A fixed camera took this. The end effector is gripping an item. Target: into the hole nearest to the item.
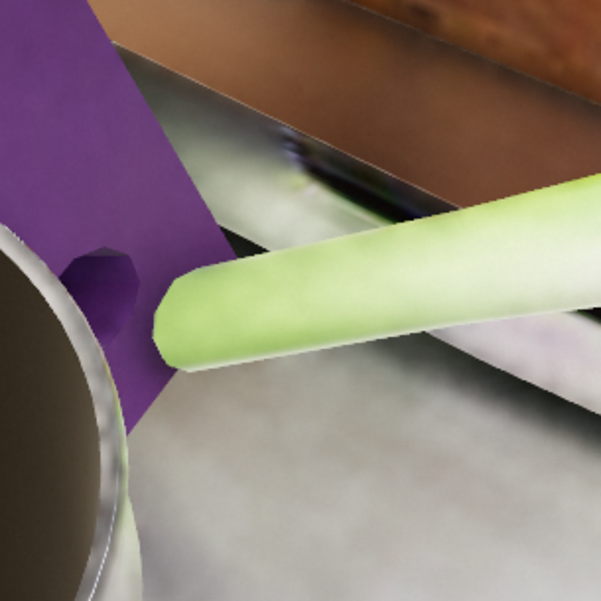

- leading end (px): [175, 323]
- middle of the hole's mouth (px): [91, 302]
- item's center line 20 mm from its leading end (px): [370, 285]
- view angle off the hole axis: 43 deg
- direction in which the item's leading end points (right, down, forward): [-0.73, 0.12, 0.68]
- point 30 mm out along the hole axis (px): [367, 307]
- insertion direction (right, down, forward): [-0.66, -0.06, 0.75]
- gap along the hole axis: 3.8 mm
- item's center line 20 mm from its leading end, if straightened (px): [356, 328]
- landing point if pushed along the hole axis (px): [144, 322]
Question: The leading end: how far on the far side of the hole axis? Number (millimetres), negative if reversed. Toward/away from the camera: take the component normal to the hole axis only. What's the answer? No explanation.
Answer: 6.6
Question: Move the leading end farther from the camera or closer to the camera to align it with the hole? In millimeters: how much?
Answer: 6.6 mm closer
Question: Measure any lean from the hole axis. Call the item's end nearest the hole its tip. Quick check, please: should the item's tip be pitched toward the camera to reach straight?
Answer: No
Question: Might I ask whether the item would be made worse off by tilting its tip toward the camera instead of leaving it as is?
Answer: Yes
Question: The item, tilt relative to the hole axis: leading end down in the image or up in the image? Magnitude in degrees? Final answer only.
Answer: 10 deg down
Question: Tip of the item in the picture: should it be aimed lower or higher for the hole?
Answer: higher
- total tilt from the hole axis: 12 deg
